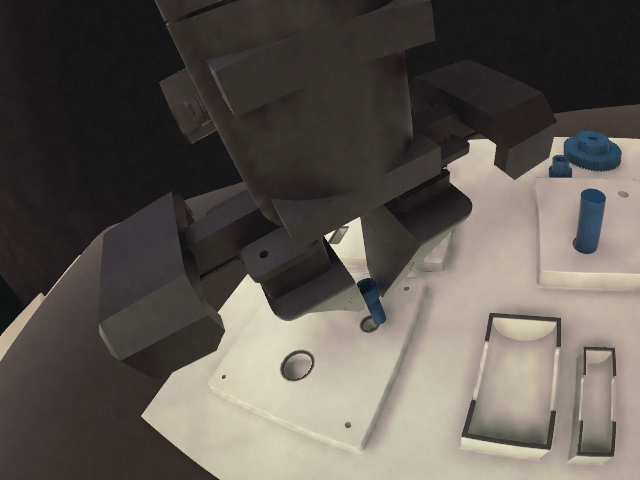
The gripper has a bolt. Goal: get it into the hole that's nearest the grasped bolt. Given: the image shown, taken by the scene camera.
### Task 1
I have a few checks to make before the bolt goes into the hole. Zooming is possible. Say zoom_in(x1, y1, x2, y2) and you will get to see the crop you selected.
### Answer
zoom_in(340, 290, 440, 390)
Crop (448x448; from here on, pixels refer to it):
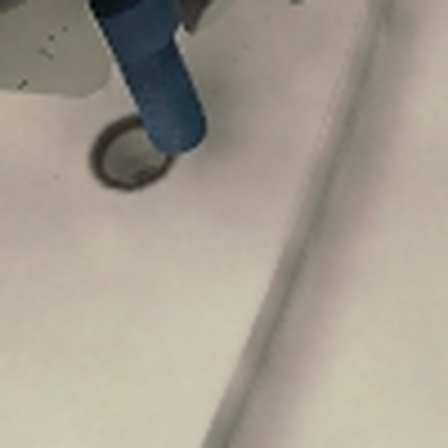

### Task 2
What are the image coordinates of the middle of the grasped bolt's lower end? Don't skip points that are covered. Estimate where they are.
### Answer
(179, 132)

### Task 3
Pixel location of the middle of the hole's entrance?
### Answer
(134, 152)

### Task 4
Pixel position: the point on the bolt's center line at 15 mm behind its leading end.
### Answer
(145, 54)

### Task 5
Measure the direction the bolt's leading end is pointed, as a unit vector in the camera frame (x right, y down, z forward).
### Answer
[0.39, 0.79, 0.47]

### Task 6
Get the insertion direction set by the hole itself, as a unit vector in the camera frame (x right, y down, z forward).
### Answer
[0.34, 0.76, 0.55]

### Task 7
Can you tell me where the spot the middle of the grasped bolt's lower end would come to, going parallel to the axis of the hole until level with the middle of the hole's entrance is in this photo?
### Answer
(181, 137)

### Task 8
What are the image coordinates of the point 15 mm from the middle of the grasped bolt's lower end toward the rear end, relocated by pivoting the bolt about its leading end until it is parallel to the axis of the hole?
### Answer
(152, 59)

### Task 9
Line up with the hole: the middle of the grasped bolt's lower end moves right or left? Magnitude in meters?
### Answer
Left, 0.0064 m

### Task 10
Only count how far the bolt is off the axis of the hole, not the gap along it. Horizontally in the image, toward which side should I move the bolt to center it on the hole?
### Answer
The left.

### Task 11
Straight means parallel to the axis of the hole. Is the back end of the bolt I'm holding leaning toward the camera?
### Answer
No.

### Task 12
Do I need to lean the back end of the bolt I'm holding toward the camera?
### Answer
Yes.

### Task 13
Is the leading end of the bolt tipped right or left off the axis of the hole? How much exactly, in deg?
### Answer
Right, 2 degrees
